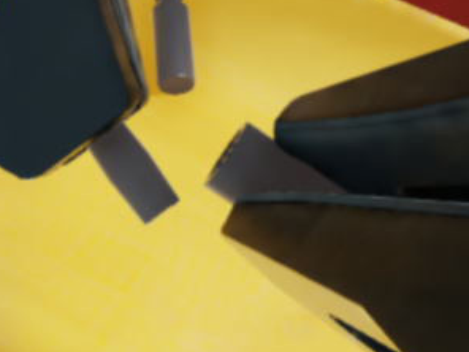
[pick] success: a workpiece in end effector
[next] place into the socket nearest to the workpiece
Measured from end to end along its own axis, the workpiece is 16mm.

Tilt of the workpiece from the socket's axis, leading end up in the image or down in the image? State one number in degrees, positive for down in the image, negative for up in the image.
20

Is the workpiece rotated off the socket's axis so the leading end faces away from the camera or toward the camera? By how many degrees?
toward, 6°
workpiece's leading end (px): (163, 212)
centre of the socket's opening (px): (225, 153)
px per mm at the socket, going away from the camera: 0.8
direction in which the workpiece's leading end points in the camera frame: [0.60, 0.80, -0.05]
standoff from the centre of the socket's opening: 2.1 mm
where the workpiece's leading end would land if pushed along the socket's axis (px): (179, 223)
